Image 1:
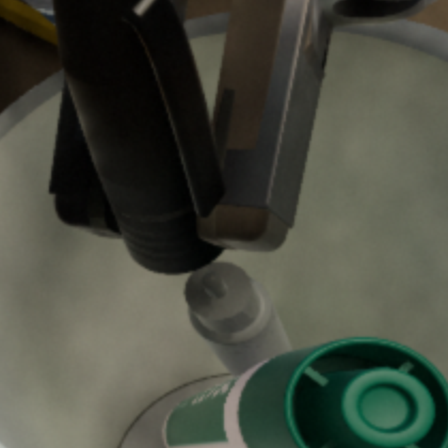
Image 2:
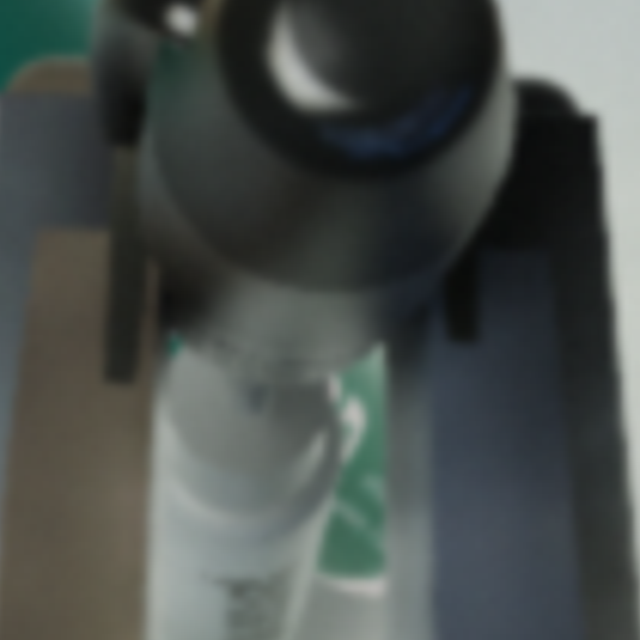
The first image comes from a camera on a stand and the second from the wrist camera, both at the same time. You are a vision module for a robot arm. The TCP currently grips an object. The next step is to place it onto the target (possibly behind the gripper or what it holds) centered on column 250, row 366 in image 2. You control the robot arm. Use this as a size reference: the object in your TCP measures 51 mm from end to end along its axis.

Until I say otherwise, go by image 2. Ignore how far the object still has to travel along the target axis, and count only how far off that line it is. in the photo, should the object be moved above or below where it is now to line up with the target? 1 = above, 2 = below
2

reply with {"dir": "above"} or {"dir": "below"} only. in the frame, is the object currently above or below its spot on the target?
{"dir": "above"}

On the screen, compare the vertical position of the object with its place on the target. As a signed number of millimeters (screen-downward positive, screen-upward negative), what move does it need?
+5.8 mm

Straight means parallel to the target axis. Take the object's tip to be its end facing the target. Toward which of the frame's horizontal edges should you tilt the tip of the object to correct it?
Toward the top edge

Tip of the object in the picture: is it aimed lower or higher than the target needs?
lower

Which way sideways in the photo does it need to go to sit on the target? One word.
left

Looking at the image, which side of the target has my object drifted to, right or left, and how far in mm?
Right, 1.5 mm

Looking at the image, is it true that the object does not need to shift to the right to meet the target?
Yes

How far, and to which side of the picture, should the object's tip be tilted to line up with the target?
2° to the right

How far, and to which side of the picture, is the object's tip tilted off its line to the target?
2° to the left

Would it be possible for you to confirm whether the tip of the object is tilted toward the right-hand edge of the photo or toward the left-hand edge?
It is tilted toward the left-hand edge.
